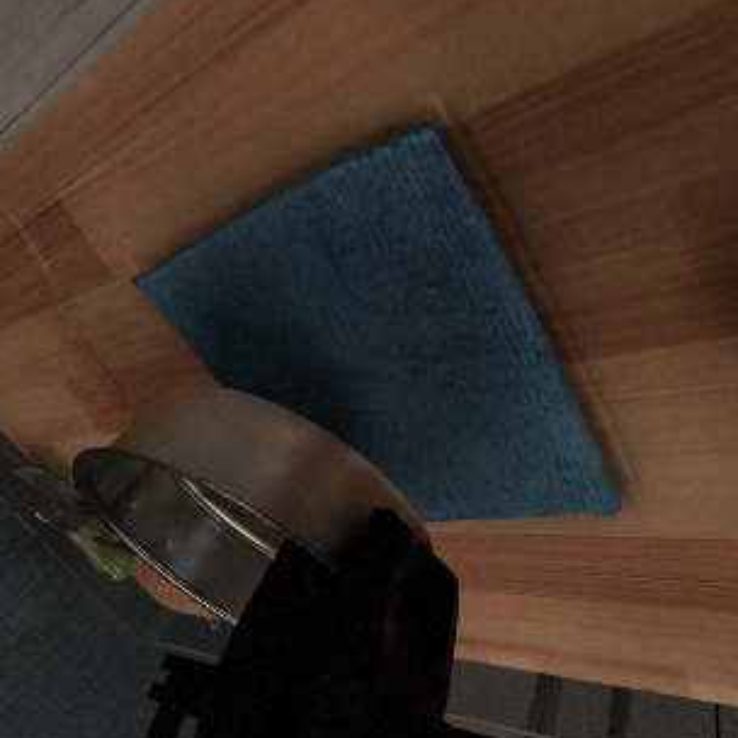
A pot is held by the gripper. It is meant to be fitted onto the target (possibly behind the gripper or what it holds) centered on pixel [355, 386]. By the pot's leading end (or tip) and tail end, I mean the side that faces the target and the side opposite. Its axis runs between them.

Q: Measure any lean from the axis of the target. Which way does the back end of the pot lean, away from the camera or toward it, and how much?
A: Away from the camera, 8 degrees.

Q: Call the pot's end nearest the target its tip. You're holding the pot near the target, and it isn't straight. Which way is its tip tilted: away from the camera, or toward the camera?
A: toward

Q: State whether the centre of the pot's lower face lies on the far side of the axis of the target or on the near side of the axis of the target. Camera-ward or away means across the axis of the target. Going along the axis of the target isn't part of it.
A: far side

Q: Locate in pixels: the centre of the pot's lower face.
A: (287, 494)

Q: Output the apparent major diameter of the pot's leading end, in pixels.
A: 314

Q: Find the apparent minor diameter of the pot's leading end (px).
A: 131

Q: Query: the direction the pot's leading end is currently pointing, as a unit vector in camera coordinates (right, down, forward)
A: [0.49, -0.70, 0.52]

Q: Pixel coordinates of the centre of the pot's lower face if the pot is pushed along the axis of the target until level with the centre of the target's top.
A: (329, 429)

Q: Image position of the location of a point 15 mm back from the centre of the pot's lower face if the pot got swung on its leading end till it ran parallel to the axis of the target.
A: (261, 534)
